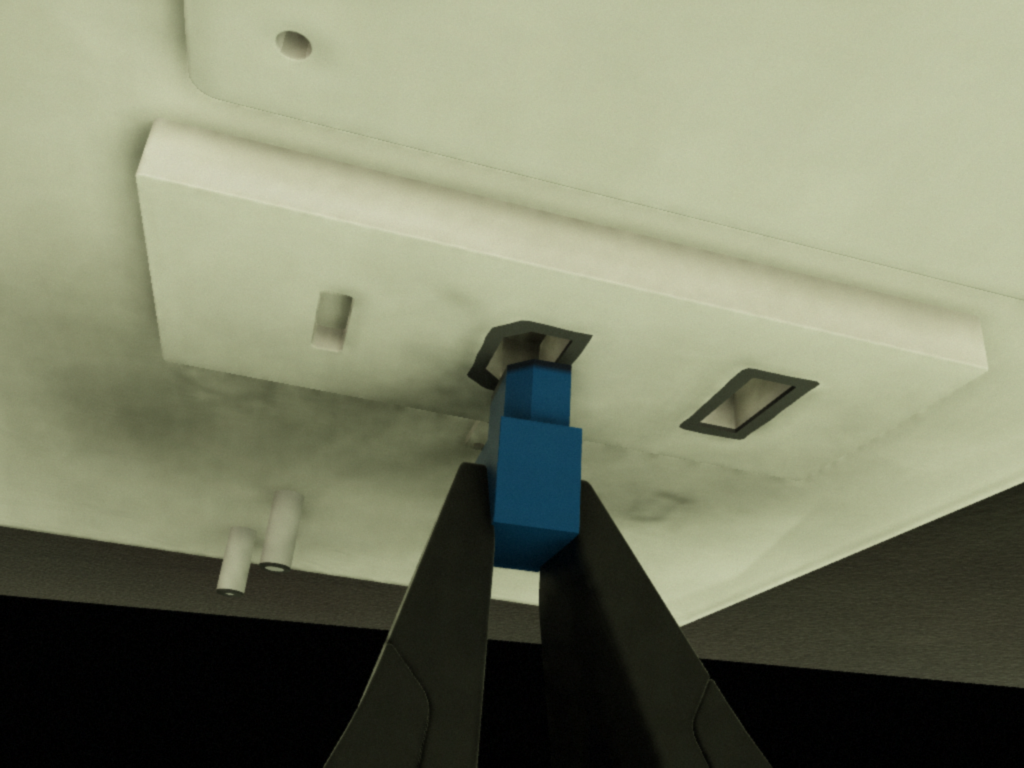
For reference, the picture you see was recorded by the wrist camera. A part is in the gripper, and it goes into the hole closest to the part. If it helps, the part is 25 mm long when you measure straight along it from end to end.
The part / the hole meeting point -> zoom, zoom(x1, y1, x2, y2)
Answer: zoom(370, 260, 760, 650)
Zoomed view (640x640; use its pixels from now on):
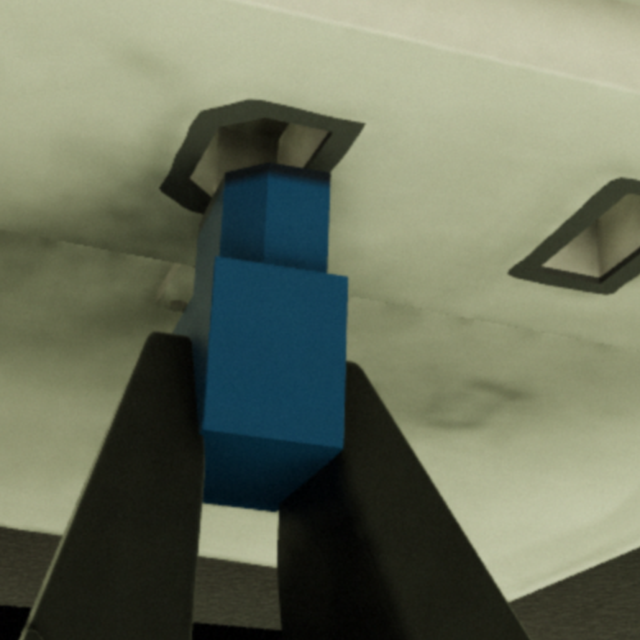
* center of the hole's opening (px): [252, 166]
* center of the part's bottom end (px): [258, 206]
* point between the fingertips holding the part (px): [254, 364]
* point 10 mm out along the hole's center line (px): [243, 265]
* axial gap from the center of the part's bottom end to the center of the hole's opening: 3.1 mm
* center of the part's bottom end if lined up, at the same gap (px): [249, 196]
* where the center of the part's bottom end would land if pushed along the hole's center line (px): [260, 177]

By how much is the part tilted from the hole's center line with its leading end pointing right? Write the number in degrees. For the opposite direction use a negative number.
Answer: -1

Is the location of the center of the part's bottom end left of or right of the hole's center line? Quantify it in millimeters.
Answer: right, 0.9 mm

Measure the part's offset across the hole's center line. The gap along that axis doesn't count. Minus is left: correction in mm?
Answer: -0.9 mm

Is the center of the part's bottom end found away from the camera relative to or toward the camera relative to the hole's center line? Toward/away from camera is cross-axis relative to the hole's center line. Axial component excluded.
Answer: away

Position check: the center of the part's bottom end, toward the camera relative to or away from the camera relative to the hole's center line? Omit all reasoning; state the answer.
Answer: away
